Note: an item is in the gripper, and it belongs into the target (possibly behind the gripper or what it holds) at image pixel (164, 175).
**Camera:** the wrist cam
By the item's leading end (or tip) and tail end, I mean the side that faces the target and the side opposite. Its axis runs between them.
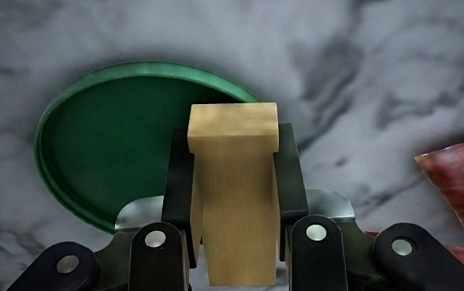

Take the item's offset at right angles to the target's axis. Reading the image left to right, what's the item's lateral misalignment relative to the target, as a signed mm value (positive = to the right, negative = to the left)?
+26 mm

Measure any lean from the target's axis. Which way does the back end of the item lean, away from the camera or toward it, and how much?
Toward the camera, 2 degrees.

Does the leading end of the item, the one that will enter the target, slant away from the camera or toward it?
away

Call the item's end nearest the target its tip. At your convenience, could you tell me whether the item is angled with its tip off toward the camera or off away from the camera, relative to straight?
Away

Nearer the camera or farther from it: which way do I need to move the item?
Nearer the camera.

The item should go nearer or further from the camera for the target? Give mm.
Nearer, 2 mm.
